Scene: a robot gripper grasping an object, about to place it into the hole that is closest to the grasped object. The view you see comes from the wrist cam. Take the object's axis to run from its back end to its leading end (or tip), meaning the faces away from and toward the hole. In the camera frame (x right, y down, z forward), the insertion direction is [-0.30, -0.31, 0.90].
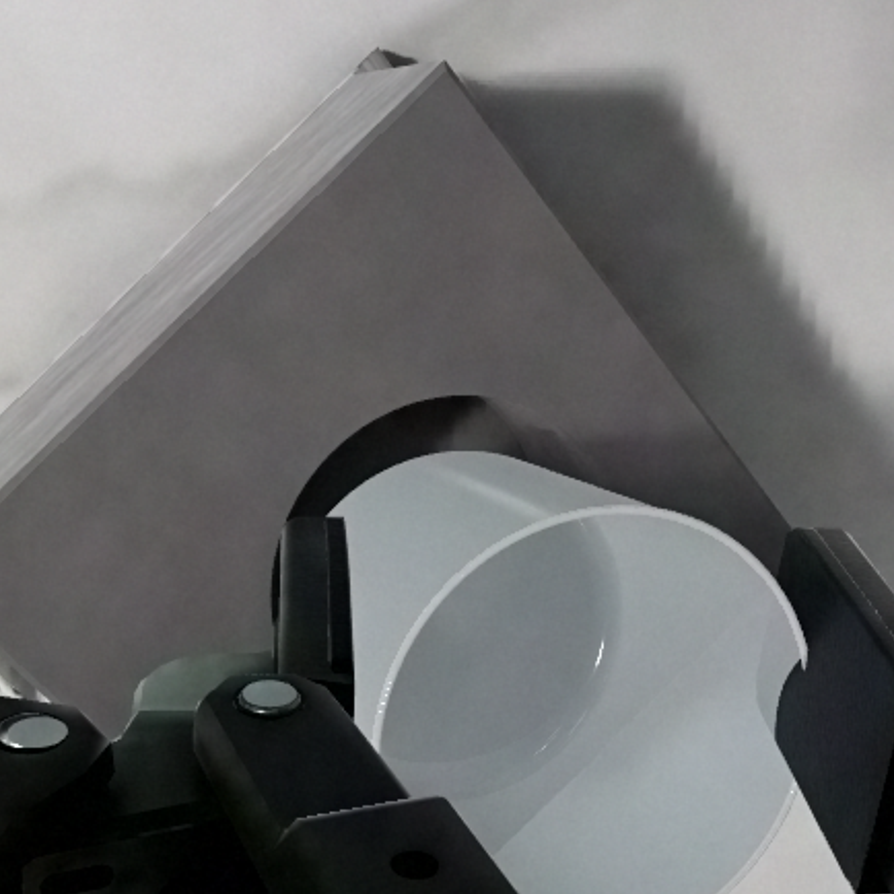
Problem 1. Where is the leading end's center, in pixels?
(448, 627)
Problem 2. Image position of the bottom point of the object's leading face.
(447, 791)
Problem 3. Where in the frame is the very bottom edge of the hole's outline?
(450, 761)
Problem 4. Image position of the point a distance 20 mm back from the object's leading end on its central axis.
(504, 669)
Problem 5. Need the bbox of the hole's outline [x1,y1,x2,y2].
[271, 395, 624, 762]
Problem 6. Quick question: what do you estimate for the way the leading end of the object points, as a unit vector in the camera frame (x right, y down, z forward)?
[-0.27, -0.29, 0.92]
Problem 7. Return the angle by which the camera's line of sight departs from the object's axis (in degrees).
24
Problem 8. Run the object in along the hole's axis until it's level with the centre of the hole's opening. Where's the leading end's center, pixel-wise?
(444, 624)
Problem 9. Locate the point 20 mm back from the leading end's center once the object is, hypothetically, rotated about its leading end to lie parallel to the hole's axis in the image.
(507, 673)
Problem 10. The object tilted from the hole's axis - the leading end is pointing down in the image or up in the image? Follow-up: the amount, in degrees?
1° down
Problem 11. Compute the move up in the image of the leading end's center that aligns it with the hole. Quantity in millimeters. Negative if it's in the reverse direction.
+5
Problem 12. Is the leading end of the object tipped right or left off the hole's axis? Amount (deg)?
1° right
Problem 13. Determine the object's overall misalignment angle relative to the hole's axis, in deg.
2
